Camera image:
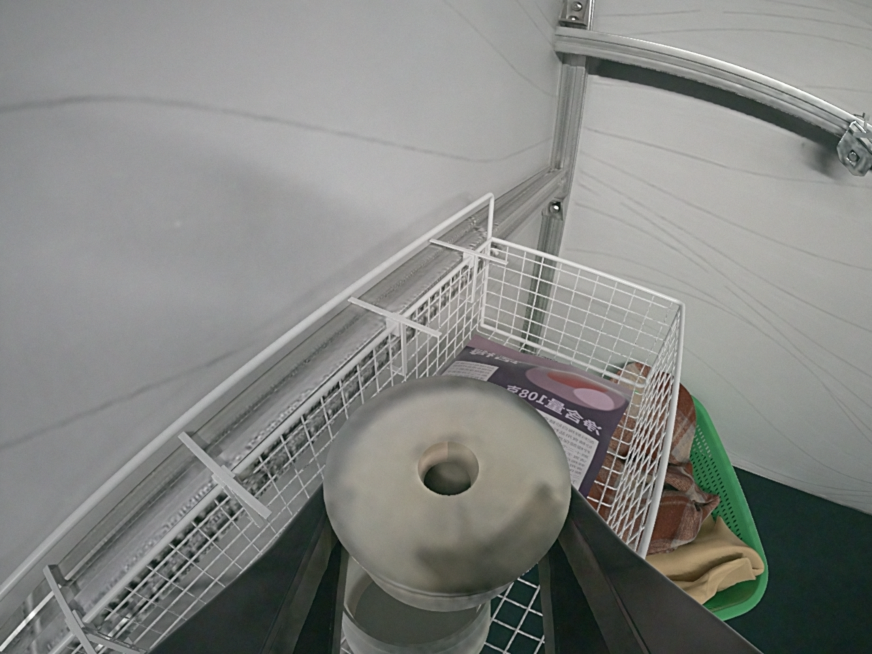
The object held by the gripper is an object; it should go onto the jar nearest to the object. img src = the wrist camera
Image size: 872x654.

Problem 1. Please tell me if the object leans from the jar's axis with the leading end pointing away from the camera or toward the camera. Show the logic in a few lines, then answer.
Leading end at (444, 523)
30 mm back along its center line: (447, 480)
If it were straight, that would be at (448, 466)
The difference has a component of 13.0 px toward the camera
At about 4.0 px/mm, that's 13.0 / 4.0 = 3.2 mm
Its tail end leans asin(3.2 / 30) = 6° that way, so its leading end points away from the camera
So: Away
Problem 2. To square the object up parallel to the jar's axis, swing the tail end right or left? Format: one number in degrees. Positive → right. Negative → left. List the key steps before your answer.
Leading end at (444, 523)
30 mm back along its center line: (447, 480)
If it were straight, that would be at (448, 466)
The difference has a component of 1.8 px left
At about 4.75 px/mm, that's 1.8 / 4.75 = 0.4 mm
Its tail end leans asin(0.4 / 30) = 1° that way, so its leading end points right
So: +1
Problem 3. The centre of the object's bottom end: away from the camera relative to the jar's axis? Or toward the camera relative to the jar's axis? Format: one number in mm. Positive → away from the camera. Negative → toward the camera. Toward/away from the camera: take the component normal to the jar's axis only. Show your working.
Leading end at (444, 523), jar at (411, 571)
Gap along the axis ≈ 12.7 mm
Pushed straight on, it lands at (443, 539)
Its miss has a component of 32.0 px away from the camera
Scale that way ≈ 3.08 px/mm
Offset = 32.0 / 3.08 = 10.4 mm
So: +10.4
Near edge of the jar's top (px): (410, 648)
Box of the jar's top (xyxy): [332, 503, 492, 647]
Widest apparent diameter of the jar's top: 160 px
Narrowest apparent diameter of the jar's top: 144 px
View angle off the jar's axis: 17 degrees
